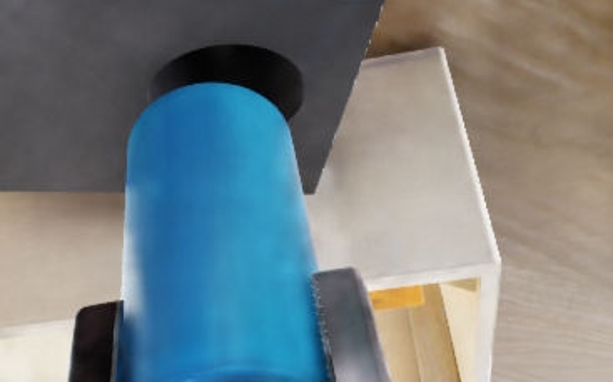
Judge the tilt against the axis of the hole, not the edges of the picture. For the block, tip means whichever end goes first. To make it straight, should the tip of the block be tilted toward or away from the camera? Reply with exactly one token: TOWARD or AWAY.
TOWARD
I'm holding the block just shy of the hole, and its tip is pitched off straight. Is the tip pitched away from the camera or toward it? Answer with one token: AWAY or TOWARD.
AWAY
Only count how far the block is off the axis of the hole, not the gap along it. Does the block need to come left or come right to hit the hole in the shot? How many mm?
Right, 3.8 mm
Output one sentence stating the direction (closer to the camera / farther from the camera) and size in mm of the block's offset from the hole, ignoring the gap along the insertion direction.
The block is 1.9 mm closer to the camera.
